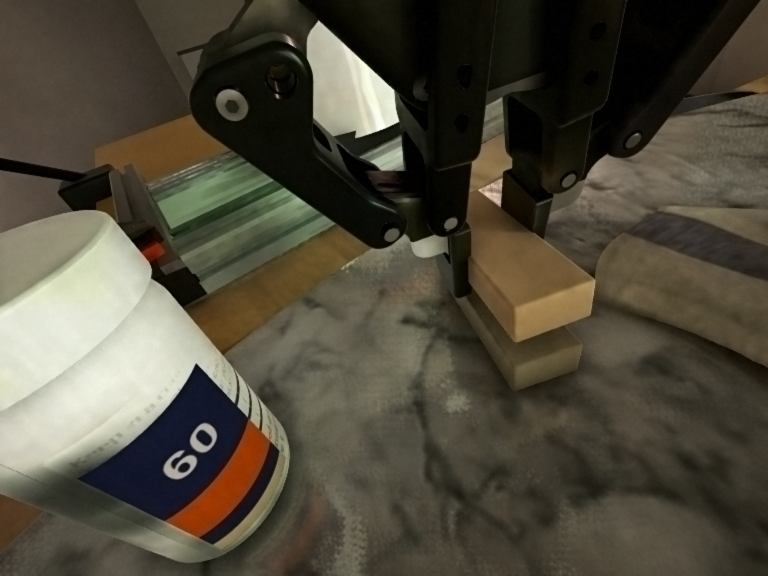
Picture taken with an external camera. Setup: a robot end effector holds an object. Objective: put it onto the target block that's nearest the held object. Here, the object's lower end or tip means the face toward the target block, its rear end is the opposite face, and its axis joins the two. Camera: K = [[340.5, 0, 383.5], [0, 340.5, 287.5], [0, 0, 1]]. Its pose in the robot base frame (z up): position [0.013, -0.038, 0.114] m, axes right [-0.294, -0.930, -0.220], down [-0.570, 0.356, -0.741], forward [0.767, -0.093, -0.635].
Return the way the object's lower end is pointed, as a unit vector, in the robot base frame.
[-0.04, -0.03, -1.00]

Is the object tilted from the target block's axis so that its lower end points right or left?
right

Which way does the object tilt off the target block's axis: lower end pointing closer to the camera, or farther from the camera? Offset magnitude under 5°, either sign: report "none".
none

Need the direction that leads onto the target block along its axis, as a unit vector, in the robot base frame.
[0.00, 0.00, -1.00]
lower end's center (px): (494, 266)
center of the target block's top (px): (495, 288)
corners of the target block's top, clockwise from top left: (435, 251), (483, 235), (585, 344), (513, 369)
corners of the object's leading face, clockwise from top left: (432, 234), (480, 216), (592, 316), (514, 344)
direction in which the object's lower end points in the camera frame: [0.26, 0.75, 0.61]
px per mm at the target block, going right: 2.6
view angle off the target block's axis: 48°

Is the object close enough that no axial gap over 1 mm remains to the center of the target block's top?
no
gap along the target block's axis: 1.22 cm
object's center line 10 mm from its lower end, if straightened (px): (493, 245)
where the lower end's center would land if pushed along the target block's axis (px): (494, 289)
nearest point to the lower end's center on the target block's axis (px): (494, 265)
